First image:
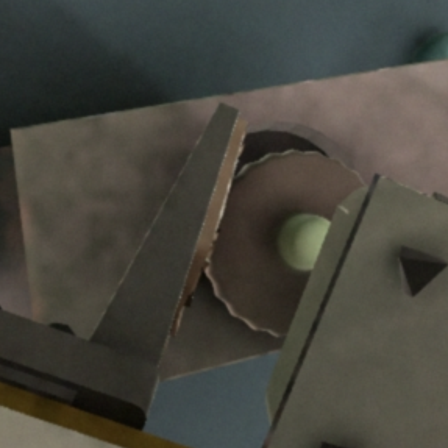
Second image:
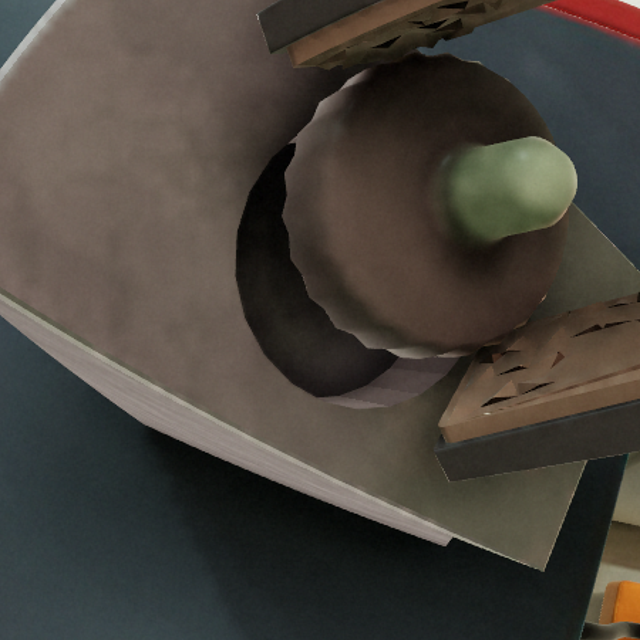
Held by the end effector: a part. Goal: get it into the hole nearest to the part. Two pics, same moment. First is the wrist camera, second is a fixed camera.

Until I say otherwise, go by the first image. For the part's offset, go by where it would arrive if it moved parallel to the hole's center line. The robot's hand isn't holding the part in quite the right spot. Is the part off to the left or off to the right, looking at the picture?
It's off to the right.

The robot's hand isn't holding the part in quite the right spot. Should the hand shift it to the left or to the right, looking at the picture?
It should shift it to the left.

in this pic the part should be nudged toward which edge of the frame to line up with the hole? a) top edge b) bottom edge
a

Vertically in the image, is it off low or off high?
Low
